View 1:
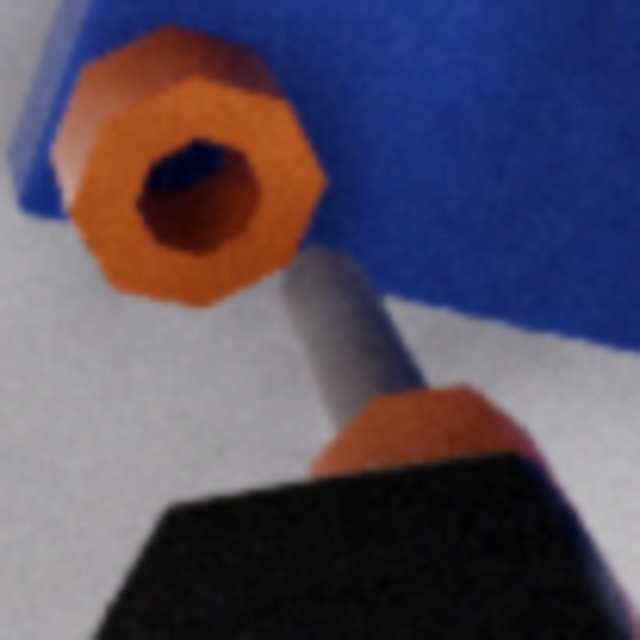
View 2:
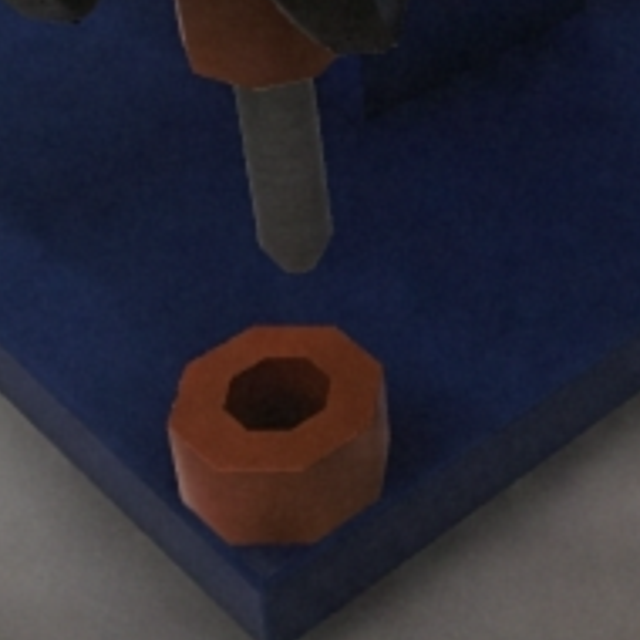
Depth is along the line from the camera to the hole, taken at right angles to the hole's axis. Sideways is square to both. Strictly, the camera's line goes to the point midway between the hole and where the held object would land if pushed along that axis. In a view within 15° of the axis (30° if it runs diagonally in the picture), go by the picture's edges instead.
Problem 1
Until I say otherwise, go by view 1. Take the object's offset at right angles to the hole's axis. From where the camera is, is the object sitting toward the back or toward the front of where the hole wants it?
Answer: back

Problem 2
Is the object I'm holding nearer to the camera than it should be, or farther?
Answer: It's farther than it should be.

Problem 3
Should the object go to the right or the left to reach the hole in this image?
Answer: The left

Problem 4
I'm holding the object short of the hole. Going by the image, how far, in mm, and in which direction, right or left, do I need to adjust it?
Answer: 6 mm, left

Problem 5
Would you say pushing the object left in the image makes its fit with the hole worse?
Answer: No
